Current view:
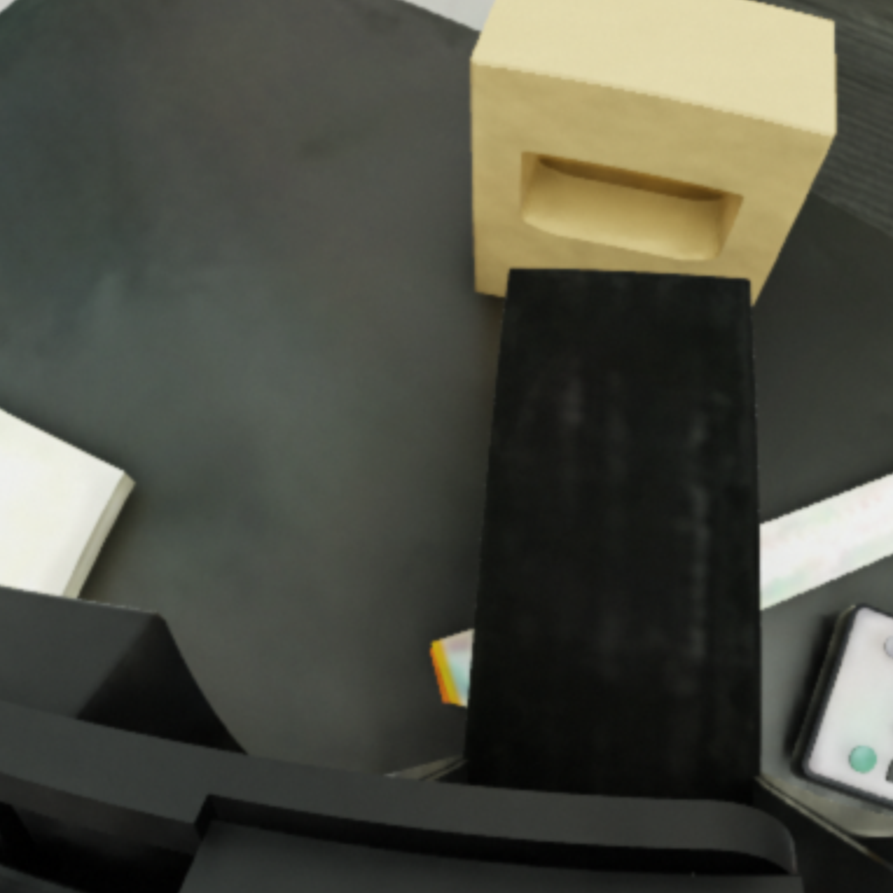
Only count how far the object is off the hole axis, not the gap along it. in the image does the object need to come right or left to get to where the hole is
left

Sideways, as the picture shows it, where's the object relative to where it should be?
Too far right

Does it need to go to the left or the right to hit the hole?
left

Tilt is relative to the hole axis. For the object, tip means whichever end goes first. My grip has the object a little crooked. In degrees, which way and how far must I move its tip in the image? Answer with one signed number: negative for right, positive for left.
-7°

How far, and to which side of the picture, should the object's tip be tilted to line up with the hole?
7° to the right

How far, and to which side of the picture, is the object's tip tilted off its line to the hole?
7° to the left

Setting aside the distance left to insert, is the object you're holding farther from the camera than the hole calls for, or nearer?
Nearer

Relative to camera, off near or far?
Near

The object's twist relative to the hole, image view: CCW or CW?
CCW

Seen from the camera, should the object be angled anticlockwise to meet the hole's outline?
No
